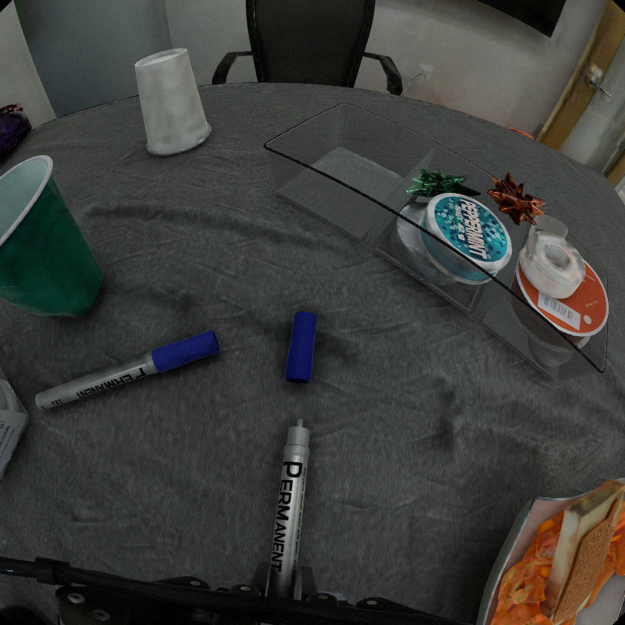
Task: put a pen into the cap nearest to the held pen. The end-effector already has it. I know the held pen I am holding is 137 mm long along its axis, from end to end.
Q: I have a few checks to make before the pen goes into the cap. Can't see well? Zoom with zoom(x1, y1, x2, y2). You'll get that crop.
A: zoom(240, 360, 380, 500)
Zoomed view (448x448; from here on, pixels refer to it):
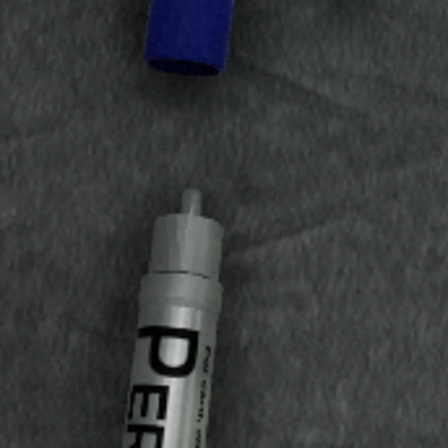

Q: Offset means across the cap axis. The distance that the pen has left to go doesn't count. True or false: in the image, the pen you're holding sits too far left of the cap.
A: False

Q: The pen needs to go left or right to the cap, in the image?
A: Left

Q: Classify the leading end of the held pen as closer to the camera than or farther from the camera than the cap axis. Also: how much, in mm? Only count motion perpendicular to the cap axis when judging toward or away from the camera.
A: Hard to tell from this view: somewhere between 7.0 mm closer and 3.0 mm farther. A closer look or another angle would help.

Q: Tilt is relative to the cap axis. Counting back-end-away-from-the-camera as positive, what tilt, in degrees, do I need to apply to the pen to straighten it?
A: 16 degrees

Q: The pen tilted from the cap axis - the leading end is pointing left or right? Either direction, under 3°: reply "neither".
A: neither
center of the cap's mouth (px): [183, 67]
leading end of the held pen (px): [193, 188]
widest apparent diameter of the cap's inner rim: 72 px
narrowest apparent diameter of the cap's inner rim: 15 px
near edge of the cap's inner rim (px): [184, 59]
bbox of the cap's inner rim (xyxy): [148, 58, 219, 75]
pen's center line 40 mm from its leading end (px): [169, 391]
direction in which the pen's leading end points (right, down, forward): [0.09, -0.75, 0.66]
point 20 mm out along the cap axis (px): [171, 166]
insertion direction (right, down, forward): [0.11, -0.90, 0.43]
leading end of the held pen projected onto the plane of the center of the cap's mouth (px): [207, 69]
